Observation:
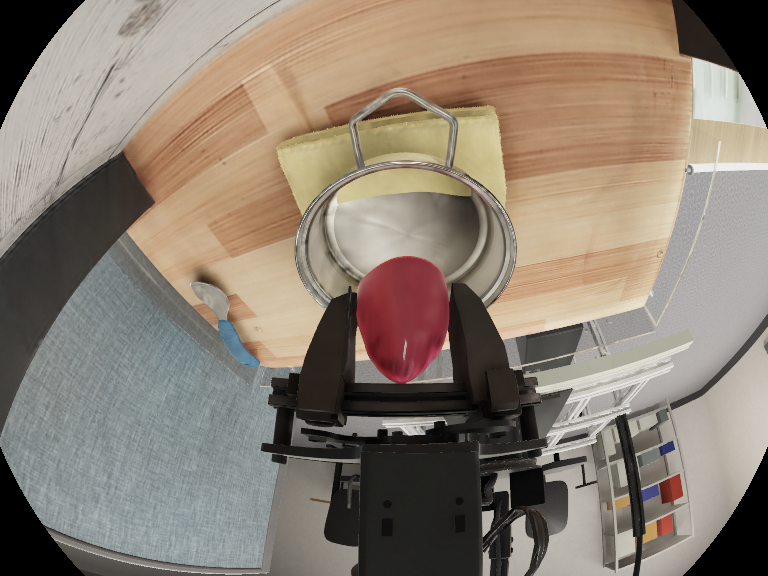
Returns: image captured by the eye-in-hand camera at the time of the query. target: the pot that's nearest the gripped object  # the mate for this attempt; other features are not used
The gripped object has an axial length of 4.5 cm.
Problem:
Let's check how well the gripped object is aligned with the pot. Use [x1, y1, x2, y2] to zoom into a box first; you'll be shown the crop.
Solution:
[160, 30, 610, 480]
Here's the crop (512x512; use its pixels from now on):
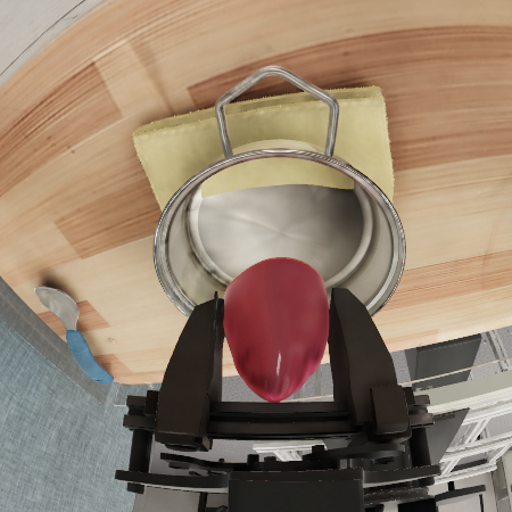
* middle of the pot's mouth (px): (277, 273)
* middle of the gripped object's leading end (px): (276, 294)
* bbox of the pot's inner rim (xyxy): [157, 153, 401, 346]
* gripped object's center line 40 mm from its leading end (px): (279, 391)
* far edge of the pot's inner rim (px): (274, 347)
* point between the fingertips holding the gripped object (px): (276, 312)
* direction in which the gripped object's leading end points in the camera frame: [0.01, -0.80, 0.60]
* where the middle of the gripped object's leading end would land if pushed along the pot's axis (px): (277, 287)
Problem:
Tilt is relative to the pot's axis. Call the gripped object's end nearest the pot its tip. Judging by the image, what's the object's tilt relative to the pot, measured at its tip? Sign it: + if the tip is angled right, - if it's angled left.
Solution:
-3°
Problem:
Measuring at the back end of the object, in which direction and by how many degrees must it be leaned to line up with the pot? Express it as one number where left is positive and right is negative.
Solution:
+3°
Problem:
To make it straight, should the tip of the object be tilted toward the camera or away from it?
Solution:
The tip should be tilted 7° away from the camera.
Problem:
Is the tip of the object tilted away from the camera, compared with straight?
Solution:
No
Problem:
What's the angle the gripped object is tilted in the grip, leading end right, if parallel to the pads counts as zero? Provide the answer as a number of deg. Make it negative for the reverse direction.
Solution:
0
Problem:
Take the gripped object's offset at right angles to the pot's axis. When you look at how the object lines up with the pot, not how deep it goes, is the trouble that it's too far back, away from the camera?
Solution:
Yes
